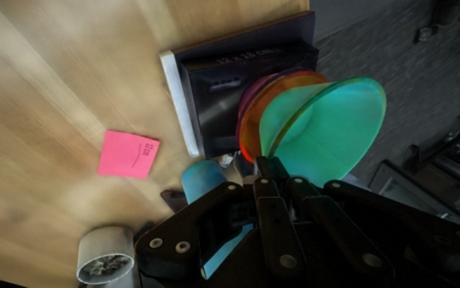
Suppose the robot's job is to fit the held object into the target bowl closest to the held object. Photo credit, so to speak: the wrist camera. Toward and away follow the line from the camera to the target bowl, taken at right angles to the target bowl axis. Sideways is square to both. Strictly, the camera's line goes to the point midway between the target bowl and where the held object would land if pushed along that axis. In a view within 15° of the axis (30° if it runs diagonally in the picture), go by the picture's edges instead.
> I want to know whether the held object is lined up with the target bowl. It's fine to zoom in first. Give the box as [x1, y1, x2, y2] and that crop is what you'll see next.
[160, 0, 420, 260]
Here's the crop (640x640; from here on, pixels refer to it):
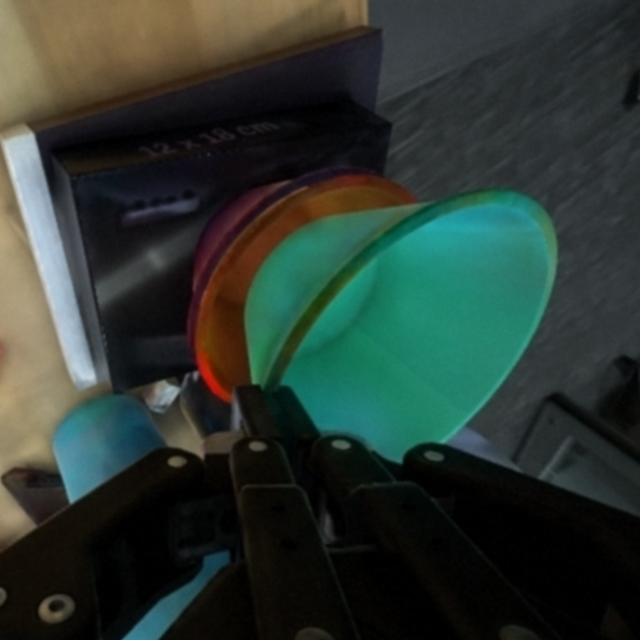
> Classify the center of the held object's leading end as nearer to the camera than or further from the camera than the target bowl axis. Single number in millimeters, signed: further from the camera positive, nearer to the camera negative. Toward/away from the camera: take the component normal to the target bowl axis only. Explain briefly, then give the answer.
Leading end at [310, 289], target bowl at [318, 308]
Gap along the axis ≈ 12.6 mm
Pushed straight in, it lands at [293, 274]
Its miss has a component of 41.0 px nearer to the camera
Scale that way ≈ 1.54 px/mm
Offset = 41.0 / 1.54 = 26.6 mm
Answer: -26.6
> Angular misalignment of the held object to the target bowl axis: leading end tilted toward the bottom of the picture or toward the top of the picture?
Down
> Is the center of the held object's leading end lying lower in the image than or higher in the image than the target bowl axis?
Higher
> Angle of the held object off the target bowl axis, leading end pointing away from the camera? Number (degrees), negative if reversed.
-1
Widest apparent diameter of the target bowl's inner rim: 258 px
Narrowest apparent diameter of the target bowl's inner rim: 163 px
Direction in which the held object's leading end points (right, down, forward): [-0.42, -0.55, 0.72]
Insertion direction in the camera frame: [-0.39, -0.58, 0.72]
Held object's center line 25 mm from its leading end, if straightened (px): [348, 323]
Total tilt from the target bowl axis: 3 degrees
